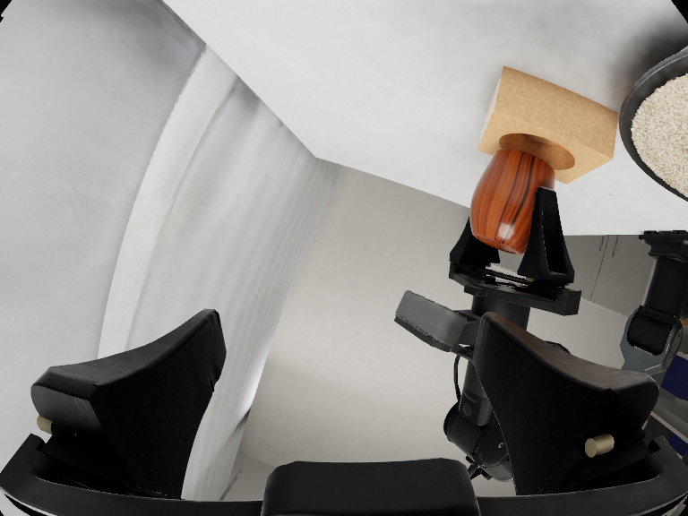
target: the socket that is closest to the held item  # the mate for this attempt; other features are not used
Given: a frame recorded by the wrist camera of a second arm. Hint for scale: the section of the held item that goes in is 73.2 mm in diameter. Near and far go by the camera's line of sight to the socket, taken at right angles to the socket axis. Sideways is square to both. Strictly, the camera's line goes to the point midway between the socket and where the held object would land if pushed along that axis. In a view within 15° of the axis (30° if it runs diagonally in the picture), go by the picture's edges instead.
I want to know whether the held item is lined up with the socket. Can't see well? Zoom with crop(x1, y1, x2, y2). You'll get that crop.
crop(430, 120, 640, 330)
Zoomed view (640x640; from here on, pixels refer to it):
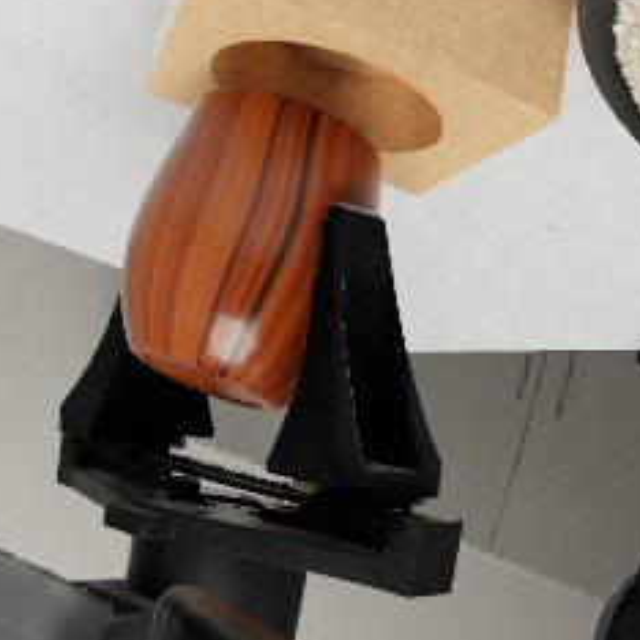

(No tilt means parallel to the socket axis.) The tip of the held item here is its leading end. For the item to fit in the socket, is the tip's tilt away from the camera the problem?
Yes

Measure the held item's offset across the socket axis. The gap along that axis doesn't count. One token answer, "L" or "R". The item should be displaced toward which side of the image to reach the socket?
R

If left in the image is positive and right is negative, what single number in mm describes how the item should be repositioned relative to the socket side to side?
-8.5 mm

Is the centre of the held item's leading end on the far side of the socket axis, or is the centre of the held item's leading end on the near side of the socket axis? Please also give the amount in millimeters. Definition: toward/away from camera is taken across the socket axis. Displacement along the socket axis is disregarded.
Can't tell exactly from this view: probably between 12.0 mm to the far side and 22.0 mm to the far side. I'd look again from closer, or from another side.

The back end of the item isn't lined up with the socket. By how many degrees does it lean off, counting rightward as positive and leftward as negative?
-3.2°

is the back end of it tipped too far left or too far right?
left
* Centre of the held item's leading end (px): (289, 138)
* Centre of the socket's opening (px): (326, 100)
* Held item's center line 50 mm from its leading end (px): (240, 284)
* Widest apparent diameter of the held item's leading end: 202 px
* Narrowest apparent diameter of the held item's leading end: 77 px
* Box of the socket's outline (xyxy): [210, 40, 443, 152]
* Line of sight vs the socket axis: 68.5°
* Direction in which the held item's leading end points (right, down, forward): [0.39, -0.92, -0.06]
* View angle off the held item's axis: 67.6°
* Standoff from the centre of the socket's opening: 10.7 mm
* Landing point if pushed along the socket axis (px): (296, 107)
